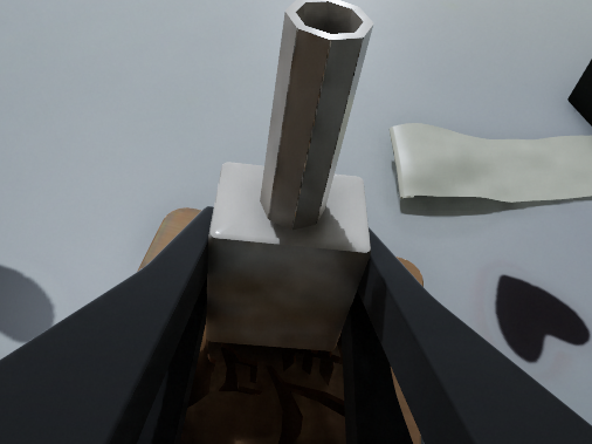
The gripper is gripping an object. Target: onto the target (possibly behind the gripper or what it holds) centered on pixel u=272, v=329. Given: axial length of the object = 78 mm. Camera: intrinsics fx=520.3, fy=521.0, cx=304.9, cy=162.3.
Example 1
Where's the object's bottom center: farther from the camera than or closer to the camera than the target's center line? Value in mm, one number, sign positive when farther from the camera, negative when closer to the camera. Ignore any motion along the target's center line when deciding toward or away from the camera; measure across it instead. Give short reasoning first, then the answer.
Bottom at (272, 308), target at (272, 329)
Gap along the axis ≈ 2.8 mm
Pushed straight on, it lands at (271, 314)
Its miss has a component of 14.4 px farther from the camera
Scale that way ≈ 3.71 px/mm
Offset = 14.4 / 3.71 = 3.9 mm
Final answer: 3.9
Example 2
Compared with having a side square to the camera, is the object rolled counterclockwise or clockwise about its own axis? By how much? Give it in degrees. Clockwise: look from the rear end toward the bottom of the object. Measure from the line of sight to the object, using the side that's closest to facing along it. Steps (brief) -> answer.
Across its bottom, its midline runs from (210, 302) to (333, 313)
Square to the camera, that would run from (212, 296) to (333, 319)
So it's rolled about 7° counterclockwise
Final answer: Counterclockwise, 7°
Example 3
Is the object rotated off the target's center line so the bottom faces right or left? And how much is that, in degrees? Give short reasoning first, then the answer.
Bottom at (272, 308)
50 mm back along its center line: (302, 158)
If it were straight, that would be at (302, 159)
The difference has a component of 0.5 px left
At about 5.59 px/mm, that's 0.5 / 5.59 = 0.1 mm
Its rear end leans asin(0.1 / 50) = 0° that way
Final answer: 0°
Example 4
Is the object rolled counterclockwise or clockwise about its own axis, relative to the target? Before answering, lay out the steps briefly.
Across its bottom, its midline runs from (210, 302) to (333, 313)
Matched to the target, that would run from (213, 293) to (333, 322)
So it's rolled about 10° counterclockwise
Final answer: Counterclockwise
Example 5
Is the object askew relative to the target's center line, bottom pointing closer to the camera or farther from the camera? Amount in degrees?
0°
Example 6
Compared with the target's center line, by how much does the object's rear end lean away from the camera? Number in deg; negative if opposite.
0
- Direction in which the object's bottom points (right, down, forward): [-0.15, 0.72, 0.67]
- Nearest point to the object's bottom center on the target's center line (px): (273, 323)
